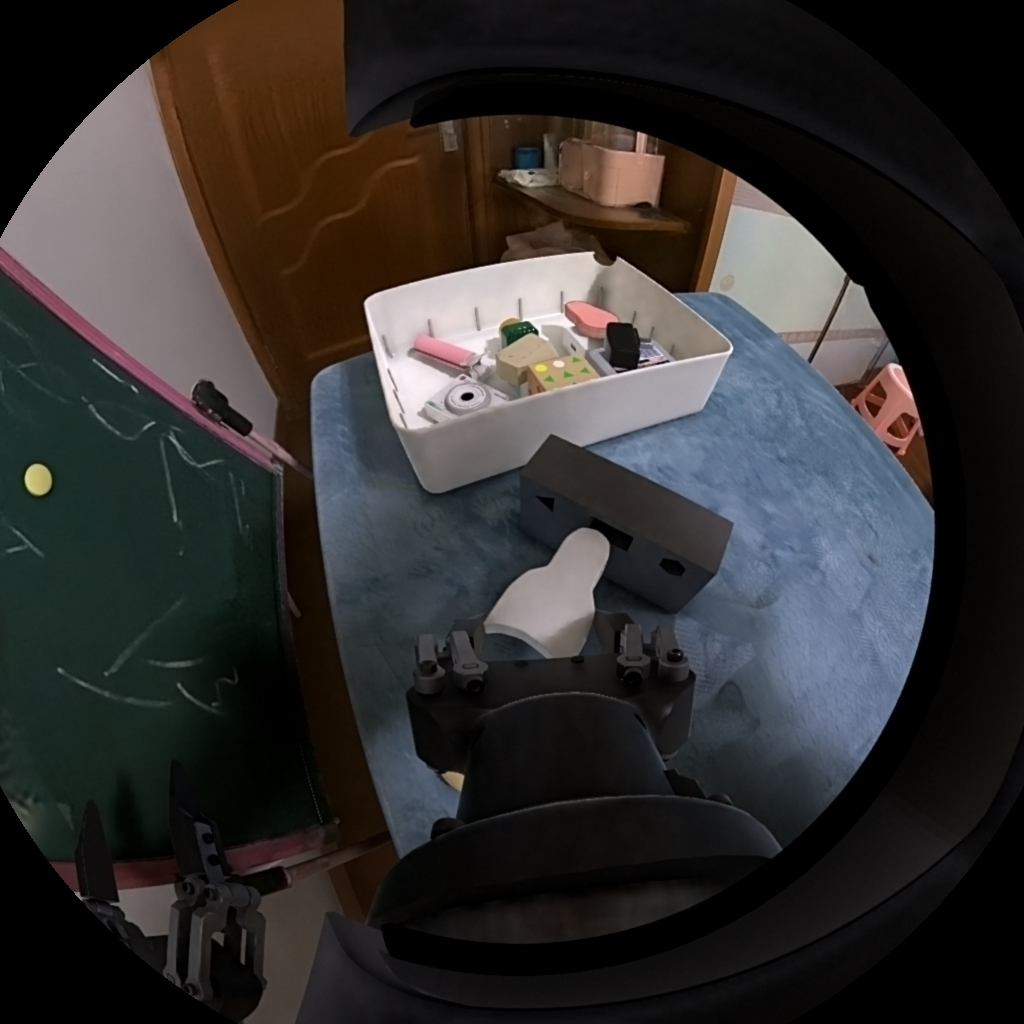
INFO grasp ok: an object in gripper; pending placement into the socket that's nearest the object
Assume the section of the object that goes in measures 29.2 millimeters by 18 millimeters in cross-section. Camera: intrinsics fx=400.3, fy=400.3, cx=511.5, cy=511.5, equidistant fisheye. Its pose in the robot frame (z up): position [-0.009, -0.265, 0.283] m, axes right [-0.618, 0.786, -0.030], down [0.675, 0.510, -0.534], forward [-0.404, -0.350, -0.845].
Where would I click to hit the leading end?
(595, 537)
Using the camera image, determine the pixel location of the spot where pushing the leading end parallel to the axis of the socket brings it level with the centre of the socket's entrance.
(599, 530)
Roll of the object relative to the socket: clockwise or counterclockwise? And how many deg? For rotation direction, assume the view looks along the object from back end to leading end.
counterclockwise, 1 deg
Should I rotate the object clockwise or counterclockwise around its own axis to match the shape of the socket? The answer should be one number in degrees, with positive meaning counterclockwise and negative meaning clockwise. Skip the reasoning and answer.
-1
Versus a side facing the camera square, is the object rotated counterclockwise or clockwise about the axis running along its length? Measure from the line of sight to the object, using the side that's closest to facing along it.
counterclockwise
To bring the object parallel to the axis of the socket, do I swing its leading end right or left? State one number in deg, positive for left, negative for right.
1
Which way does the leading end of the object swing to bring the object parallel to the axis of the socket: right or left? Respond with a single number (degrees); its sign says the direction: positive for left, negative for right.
1
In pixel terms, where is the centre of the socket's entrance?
(609, 534)
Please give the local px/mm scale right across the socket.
1.5
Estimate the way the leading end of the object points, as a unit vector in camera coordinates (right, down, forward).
[0.55, -0.70, 0.45]
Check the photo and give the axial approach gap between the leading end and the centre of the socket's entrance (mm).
5.8 mm
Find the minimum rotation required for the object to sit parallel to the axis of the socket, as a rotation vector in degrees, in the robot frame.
[0, 1, 1]
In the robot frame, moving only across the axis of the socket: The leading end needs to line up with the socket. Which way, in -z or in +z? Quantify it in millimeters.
+z, 1.7 mm
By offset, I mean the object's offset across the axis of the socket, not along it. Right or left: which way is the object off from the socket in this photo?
It's off to the left.
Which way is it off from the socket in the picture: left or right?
Left
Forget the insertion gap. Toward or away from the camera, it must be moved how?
Toward the camera
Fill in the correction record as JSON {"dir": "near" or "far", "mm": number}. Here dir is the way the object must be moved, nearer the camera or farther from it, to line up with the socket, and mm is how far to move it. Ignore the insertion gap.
{"dir": "near", "mm": 2.4}
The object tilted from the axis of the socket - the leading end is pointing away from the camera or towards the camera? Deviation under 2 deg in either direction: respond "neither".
neither
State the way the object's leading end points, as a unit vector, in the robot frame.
[-1.00, -0.08, -0.02]
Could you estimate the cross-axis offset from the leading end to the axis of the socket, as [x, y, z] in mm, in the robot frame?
[-0.6, 6.6, 1.7]
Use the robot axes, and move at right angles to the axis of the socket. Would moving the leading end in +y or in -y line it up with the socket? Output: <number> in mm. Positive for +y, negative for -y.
6.6
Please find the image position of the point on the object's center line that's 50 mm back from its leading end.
(556, 599)
